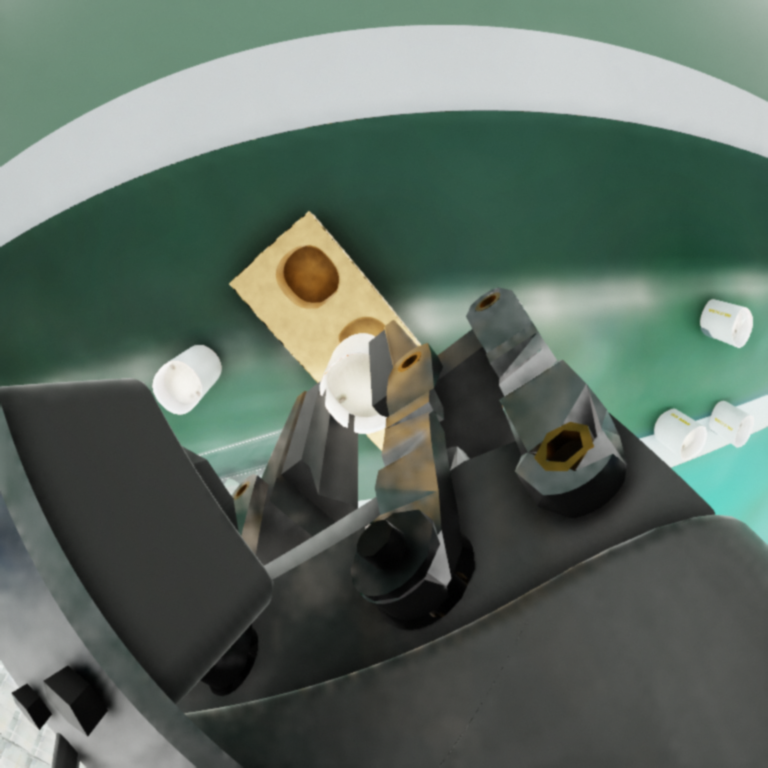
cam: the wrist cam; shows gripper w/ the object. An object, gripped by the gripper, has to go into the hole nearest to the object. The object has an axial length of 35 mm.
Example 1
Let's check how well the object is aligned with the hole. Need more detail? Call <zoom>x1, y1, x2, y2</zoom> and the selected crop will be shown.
<zoom>310, 270, 440, 400</zoom>
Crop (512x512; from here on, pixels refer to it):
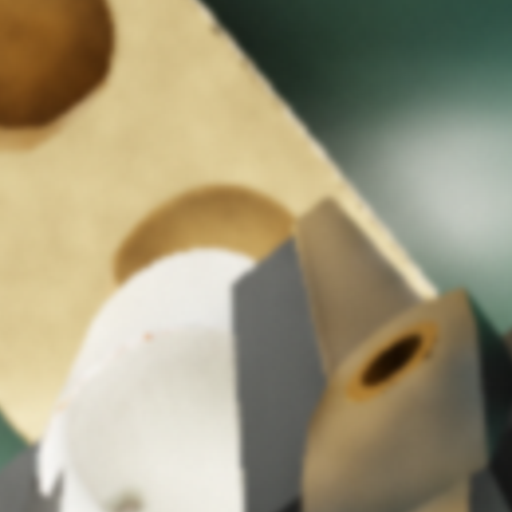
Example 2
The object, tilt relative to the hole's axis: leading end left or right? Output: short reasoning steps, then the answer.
Leading end at (217, 382)
30 mm back along its center line: (212, 473)
If it were straight, that would be at (227, 480)
The difference has a component of 14.5 px left
At about 11.0 px/mm, that's 14.5 / 11.0 = 1.3 mm
Its rear end leans asin(1.3 / 30) = 2° that way, so its leading end points right
Final answer: Right
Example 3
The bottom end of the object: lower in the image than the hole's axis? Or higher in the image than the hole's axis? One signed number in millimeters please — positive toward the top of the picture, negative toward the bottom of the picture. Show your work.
Leading end at (217, 382), hole at (228, 306)
Gap along the axis ≈ 30.5 mm
Pushed straight in, it lands at (211, 310)
Its miss has a component of 3.8 px toward the bottom of the picture
Scale that way ≈ 7.54 px/mm
Offset = 3.8 / 7.54 = 0.5 mm
Final answer: -0.5
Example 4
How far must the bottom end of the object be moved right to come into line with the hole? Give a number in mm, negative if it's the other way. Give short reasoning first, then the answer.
Leading end at (217, 382), hole at (228, 306)
Gap along the axis ≈ 30.5 mm
Pushed straight in, it lands at (211, 310)
Its miss has a component of 17.3 px left
Scale that way ≈ 7.8 px/mm
Offset = 17.3 / 7.8 = 2.2 mm
Final answer: 2.2
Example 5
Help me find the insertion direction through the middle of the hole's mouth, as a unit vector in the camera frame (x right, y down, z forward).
[-0.07, -0.34, 0.94]
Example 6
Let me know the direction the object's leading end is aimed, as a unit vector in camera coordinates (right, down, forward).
[-0.03, -0.32, 0.95]
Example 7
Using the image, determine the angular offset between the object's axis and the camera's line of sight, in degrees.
16°
